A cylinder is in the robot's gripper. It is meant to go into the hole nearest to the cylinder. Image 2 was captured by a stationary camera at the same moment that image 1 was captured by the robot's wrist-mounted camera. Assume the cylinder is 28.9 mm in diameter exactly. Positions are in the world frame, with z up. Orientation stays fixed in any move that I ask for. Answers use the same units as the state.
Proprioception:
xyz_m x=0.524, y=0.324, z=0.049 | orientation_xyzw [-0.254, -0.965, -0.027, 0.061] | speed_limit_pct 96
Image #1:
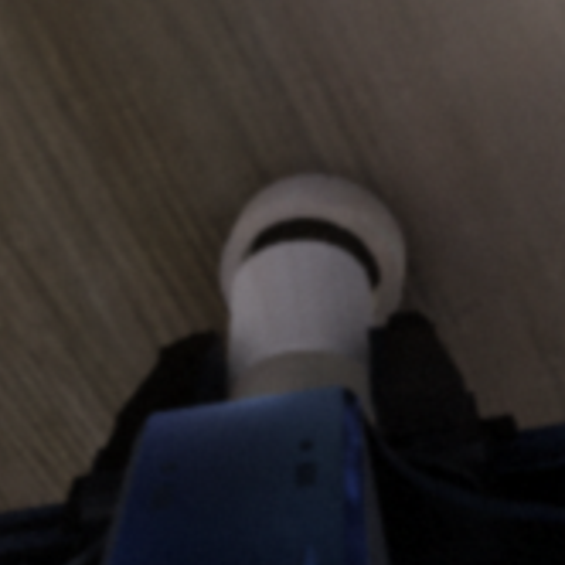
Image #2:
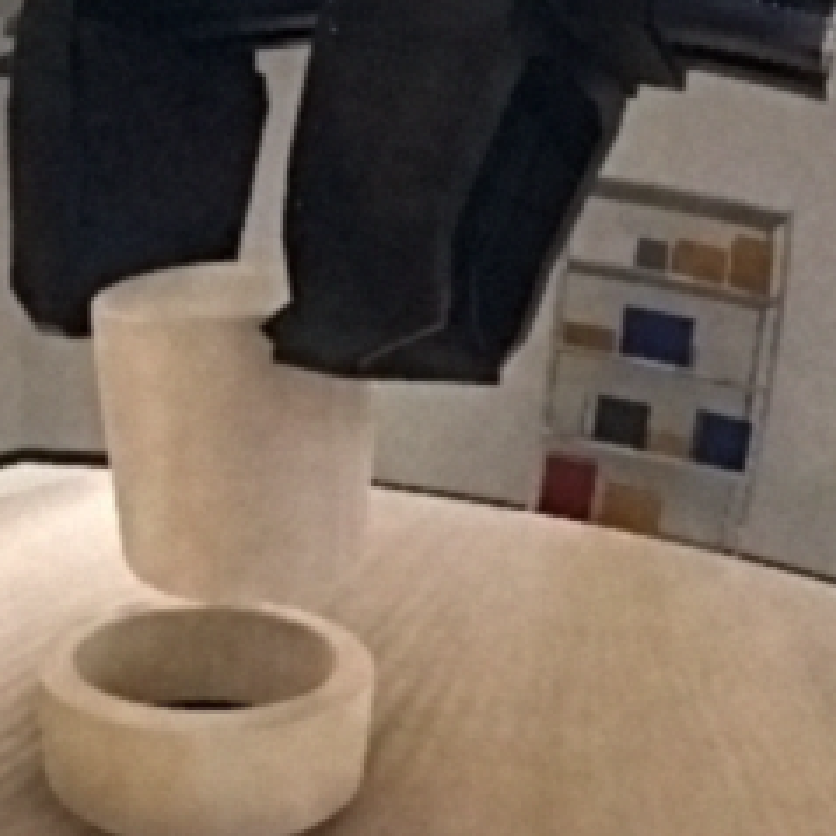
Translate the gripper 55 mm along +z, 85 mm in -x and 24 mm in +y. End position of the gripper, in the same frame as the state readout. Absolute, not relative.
x=0.439, y=0.348, z=0.104
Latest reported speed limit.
96%
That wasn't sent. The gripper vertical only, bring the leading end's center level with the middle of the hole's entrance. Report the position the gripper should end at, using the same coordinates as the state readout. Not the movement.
x=0.524, y=0.324, z=0.036
